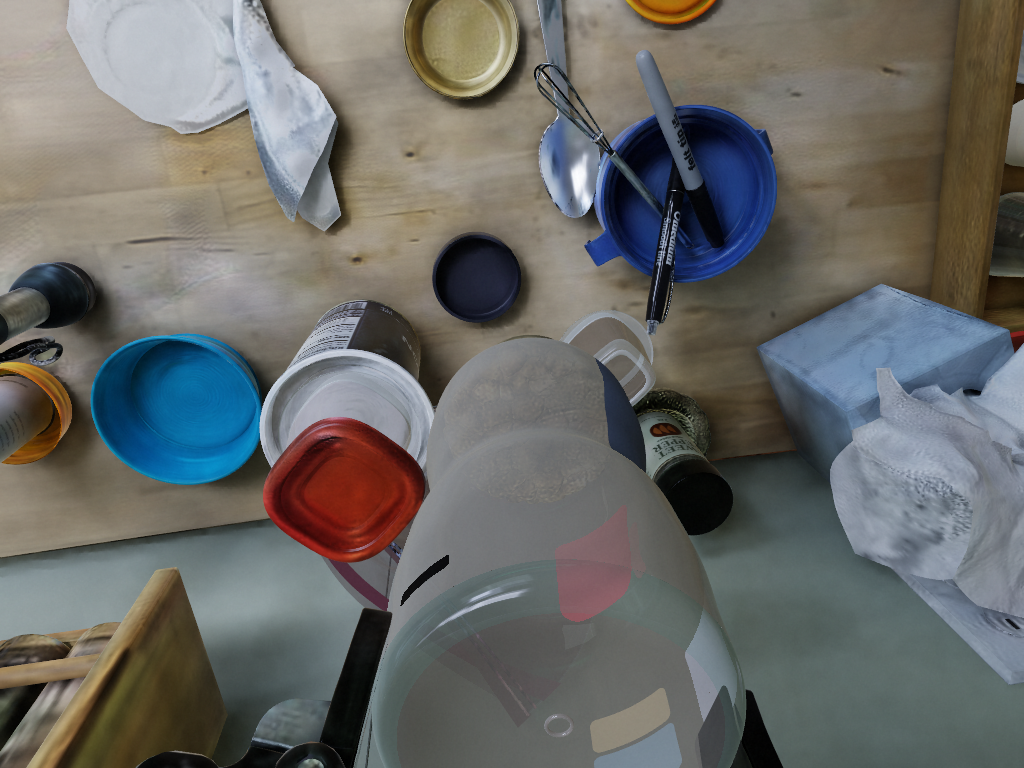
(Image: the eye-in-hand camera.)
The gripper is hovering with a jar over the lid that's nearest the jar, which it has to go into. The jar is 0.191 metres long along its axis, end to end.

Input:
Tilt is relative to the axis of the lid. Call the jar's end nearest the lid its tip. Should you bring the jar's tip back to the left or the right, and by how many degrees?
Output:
The left, 5°

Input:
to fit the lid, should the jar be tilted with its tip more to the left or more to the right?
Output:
left

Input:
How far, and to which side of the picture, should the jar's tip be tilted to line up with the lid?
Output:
5° to the left

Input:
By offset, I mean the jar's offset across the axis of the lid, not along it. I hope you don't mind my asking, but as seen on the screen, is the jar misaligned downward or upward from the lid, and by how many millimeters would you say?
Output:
Downward, 11 mm

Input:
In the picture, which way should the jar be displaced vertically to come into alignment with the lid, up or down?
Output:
Up

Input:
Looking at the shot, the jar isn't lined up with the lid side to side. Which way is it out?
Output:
Right

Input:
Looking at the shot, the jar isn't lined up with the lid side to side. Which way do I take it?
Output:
Left
